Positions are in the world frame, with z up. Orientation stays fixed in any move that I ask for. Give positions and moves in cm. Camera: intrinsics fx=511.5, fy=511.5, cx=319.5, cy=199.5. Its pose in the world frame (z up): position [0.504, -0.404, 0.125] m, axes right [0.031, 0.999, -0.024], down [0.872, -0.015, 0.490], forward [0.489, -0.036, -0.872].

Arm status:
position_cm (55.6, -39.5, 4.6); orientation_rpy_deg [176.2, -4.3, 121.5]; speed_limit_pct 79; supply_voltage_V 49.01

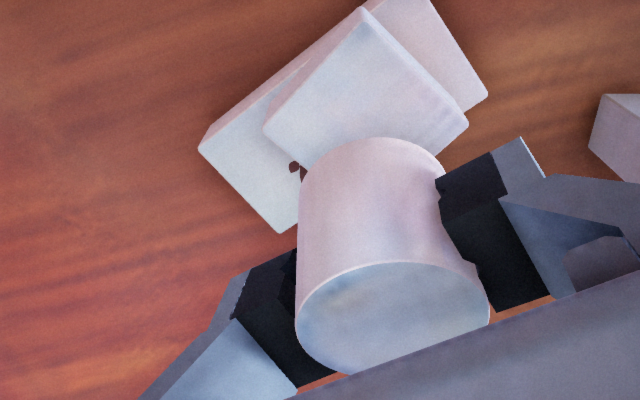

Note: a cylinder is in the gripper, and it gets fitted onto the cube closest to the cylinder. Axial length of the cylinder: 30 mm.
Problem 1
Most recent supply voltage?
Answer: 49.01 V

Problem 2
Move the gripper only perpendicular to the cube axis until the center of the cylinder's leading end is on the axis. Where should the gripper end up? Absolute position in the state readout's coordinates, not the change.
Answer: (54.5, -39.6, 4.6)

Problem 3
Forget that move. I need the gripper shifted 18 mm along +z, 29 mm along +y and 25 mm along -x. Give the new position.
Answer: (53.1, -36.6, 6.4)
